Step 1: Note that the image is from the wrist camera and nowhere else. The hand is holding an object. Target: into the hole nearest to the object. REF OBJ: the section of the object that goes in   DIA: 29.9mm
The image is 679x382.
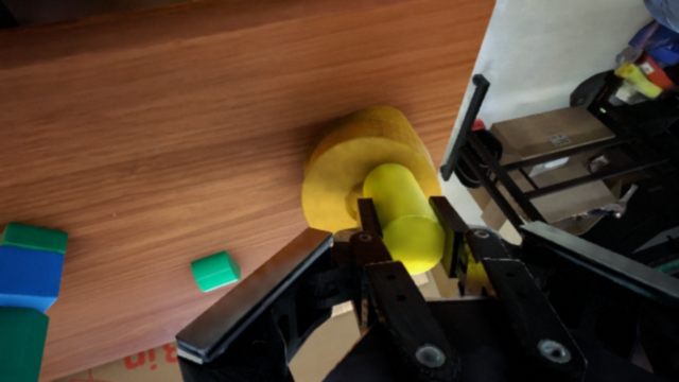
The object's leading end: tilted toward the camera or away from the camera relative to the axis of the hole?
Away
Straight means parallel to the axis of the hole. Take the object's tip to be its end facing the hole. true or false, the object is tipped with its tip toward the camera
false
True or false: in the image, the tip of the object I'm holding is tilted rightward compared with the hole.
False
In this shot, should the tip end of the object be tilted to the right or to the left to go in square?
It should be tilted to the right.
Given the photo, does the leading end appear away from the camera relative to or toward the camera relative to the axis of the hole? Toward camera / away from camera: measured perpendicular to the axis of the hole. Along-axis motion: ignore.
Toward
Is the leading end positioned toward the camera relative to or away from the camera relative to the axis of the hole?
Toward
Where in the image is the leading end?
[389, 187]
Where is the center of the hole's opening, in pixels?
[370, 203]
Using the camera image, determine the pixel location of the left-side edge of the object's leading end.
[363, 190]
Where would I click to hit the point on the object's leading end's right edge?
[415, 185]
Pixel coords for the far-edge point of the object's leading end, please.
[390, 210]
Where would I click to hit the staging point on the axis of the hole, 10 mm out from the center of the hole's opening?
[370, 212]
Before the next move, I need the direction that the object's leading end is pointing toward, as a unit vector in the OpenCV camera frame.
[-0.02, -0.43, 0.90]
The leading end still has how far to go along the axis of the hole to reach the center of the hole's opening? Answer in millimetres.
2.7 mm
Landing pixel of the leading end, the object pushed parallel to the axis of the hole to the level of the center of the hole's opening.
[389, 185]
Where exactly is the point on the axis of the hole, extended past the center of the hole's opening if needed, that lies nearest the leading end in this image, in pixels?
[370, 205]
